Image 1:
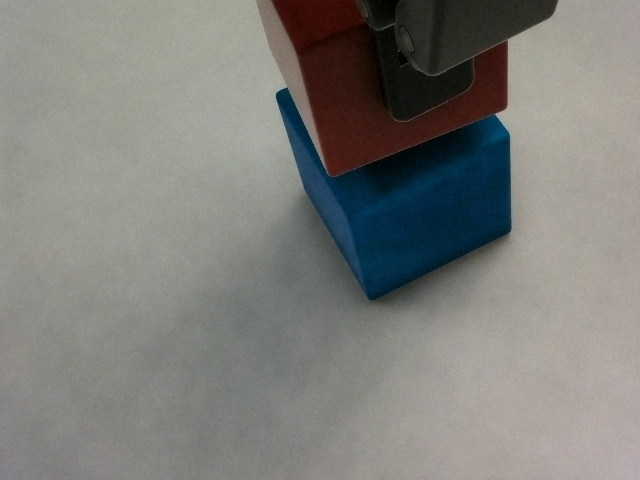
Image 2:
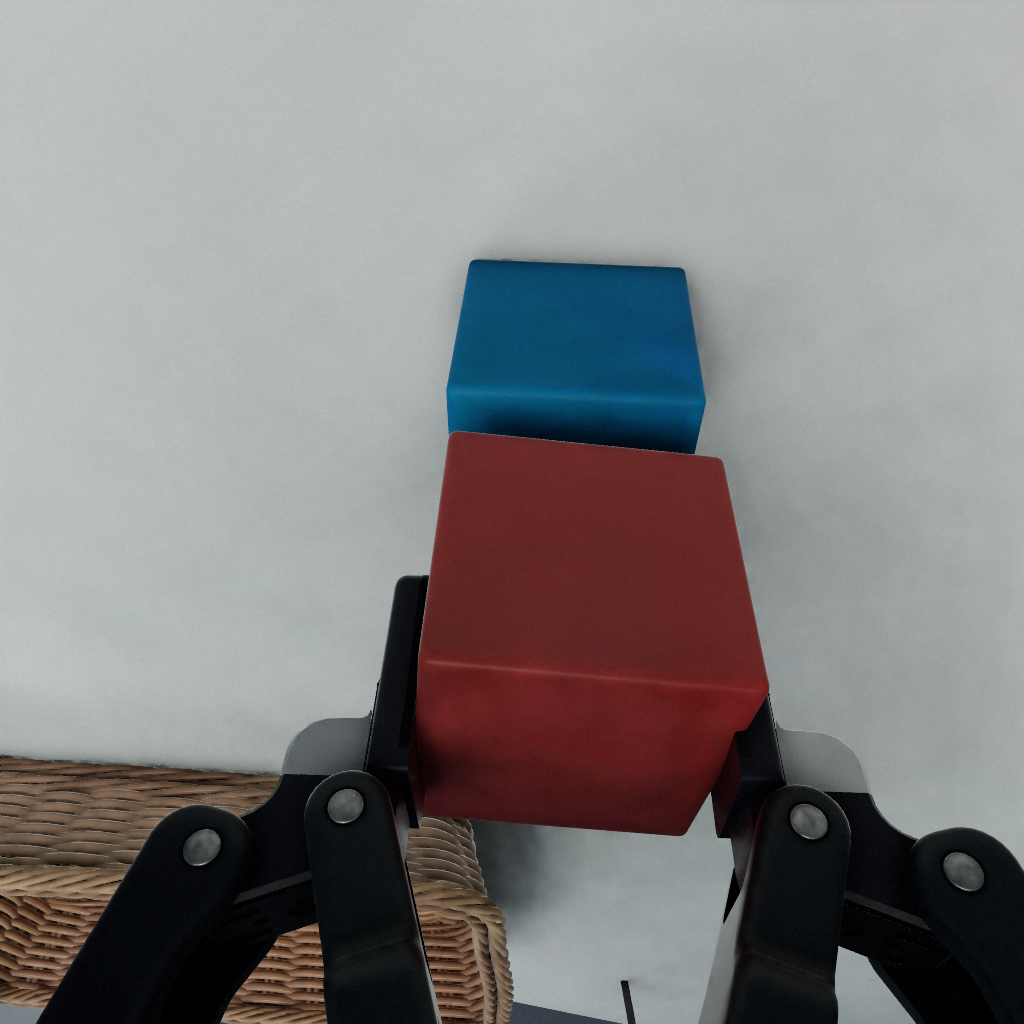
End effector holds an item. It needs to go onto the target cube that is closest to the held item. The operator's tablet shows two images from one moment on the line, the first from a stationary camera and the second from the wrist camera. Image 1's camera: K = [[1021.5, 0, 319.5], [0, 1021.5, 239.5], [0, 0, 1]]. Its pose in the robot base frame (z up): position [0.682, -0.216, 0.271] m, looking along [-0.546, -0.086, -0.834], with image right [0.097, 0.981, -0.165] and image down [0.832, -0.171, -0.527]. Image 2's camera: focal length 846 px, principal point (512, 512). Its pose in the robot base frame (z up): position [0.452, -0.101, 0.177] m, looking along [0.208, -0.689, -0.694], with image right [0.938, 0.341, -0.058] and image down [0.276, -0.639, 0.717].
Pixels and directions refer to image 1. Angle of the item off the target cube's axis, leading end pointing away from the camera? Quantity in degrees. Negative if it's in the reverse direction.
1

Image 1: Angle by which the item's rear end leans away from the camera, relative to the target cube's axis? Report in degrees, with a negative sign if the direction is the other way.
-1

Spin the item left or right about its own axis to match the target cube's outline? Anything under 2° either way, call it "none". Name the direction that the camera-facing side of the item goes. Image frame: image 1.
right

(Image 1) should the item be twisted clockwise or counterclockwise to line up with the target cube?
counterclockwise
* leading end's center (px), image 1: (384, 78)
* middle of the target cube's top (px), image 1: (387, 111)
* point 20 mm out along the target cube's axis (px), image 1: (379, 63)
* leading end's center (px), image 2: (567, 533)
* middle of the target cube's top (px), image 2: (568, 488)
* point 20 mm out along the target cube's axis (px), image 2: (567, 560)
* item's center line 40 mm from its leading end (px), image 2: (570, 711)
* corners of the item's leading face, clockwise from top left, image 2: (449, 426), (725, 453), (662, 619), (438, 599)
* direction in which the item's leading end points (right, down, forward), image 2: [0.04, -0.72, 0.70]
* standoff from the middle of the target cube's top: 13.5 mm
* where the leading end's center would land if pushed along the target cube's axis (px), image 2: (568, 486)
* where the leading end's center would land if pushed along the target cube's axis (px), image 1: (389, 110)

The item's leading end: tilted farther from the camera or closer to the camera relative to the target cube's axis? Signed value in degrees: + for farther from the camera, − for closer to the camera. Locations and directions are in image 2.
0
